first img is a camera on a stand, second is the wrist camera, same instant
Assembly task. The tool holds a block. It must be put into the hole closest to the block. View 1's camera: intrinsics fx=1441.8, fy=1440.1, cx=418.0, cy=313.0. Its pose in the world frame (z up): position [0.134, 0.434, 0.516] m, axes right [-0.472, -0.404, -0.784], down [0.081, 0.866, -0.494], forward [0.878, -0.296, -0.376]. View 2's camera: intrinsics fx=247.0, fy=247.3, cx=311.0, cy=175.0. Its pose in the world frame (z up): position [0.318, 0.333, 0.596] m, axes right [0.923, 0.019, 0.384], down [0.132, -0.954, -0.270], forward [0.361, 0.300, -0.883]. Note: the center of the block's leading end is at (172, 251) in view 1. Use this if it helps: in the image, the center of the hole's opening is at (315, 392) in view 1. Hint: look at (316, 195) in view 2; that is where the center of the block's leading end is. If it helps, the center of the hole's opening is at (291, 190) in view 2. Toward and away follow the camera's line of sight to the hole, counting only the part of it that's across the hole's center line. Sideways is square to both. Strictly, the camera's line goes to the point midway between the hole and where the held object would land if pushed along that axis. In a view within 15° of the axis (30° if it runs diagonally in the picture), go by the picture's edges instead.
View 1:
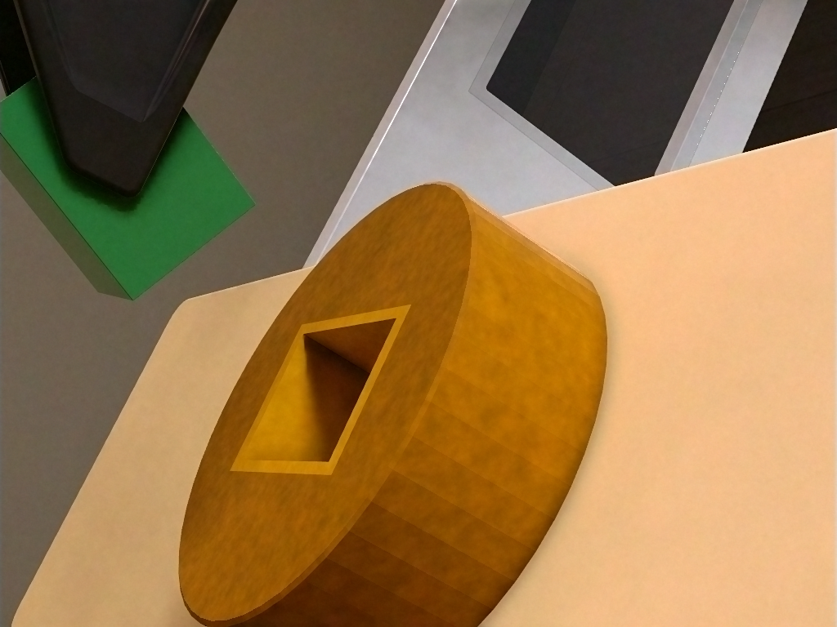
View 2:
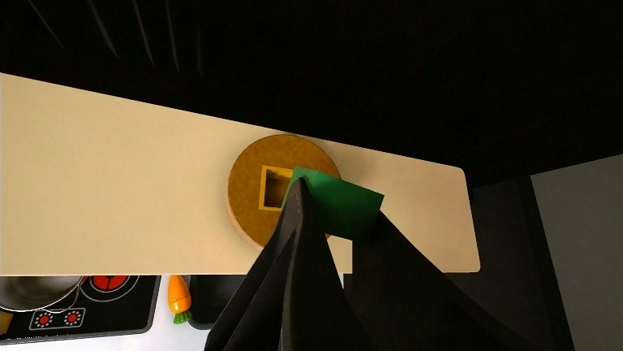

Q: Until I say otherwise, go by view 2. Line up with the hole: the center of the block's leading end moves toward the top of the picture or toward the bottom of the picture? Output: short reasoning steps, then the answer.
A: Leading end at (316, 195), hole at (291, 190)
Gap along the axis ≈ 33.7 mm
Pushed straight in, it lands at (298, 205)
Its miss has a component of 15.9 px toward the bottom of the picture
Scale that way ≈ 1.37 px/mm
Offset = 15.9 / 1.37 = 11.6 mm
Answer: Up
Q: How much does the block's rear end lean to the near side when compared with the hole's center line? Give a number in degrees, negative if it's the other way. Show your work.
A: Leading end at (316, 195)
30 mm back along its center line: (337, 206)
If it were straight, that would be at (340, 184)
The difference has a component of 11.7 px to the near side
At about 1.72 px/mm, that's 11.7 / 1.72 = 6.8 mm
Its rear end leans asin(6.8 / 30) = 13° that way, so its leading end points to the far side
Answer: +13
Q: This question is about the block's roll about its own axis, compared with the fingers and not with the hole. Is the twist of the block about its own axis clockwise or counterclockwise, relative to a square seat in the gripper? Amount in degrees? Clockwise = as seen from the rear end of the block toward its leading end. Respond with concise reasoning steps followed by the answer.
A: Across its leading end, its midline runs from (309, 216) to (323, 175)
Square in the fingers, that would run from (310, 216) to (323, 175)
So it's rolled about 1° clockwise
Answer: Clockwise, 1 degree
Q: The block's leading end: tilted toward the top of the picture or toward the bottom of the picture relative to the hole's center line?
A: Up
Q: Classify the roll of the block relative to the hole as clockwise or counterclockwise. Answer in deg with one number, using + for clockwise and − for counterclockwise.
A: +11
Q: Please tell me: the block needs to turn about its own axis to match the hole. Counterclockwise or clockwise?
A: Counterclockwise
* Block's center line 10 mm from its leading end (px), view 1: (137, 205)
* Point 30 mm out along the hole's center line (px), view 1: (173, 309)
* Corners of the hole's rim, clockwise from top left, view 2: (266, 168), (316, 176), (315, 211), (263, 206)
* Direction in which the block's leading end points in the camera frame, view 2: [-0.33, -0.10, 0.94]
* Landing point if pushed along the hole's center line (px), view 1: (327, 343)
